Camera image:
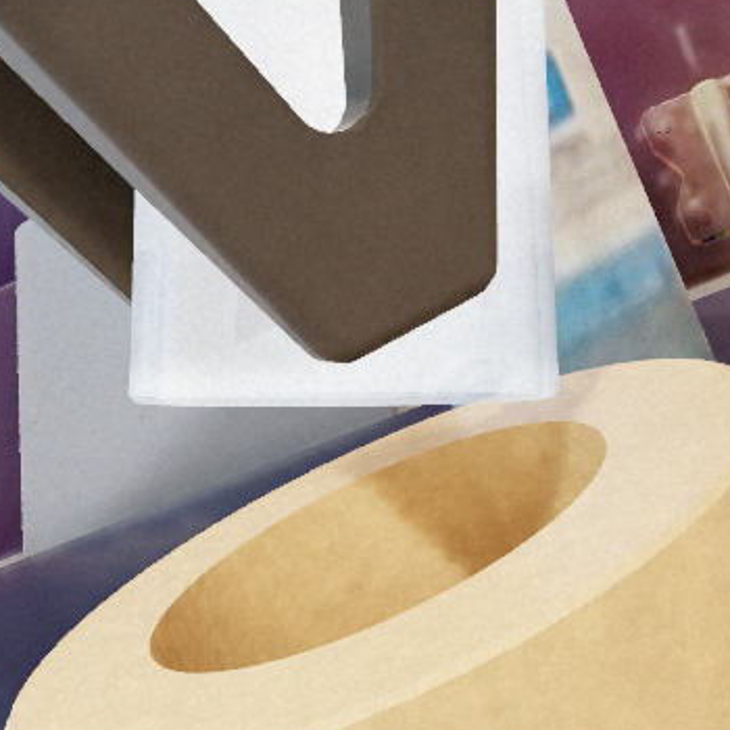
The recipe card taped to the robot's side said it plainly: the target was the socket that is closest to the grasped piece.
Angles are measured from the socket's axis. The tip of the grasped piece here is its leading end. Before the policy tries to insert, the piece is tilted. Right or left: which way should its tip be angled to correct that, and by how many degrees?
Right, 24 degrees

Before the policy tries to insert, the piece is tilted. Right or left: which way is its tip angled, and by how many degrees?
Left, 24 degrees

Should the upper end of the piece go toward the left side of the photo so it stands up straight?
Yes

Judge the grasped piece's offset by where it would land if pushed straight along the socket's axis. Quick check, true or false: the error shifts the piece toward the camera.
False

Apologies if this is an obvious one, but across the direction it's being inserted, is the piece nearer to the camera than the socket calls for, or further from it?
further

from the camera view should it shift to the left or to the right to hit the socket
to the left

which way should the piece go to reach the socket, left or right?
left

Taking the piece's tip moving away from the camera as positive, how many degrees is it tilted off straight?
-8°

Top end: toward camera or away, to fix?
toward

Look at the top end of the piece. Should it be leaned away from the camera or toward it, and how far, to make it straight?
Toward the camera, 8 degrees
